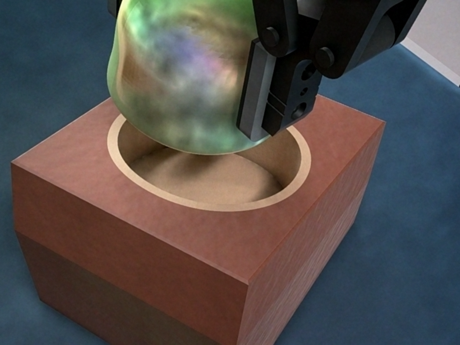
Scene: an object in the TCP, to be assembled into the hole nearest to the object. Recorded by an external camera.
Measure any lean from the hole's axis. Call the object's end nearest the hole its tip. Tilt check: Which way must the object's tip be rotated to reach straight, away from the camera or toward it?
The tip must be rotated 8° toward the camera.

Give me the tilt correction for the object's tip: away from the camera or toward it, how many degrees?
Toward the camera, 8°

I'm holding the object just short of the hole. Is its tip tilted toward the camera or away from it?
Away from the camera.

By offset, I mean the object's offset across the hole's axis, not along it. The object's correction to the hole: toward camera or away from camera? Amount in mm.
Toward camera, 5 mm.

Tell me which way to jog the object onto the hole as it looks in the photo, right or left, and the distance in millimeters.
Right, 7 millimeters

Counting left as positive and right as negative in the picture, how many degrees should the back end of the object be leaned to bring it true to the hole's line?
4°

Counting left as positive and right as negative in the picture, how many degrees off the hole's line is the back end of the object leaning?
-4°
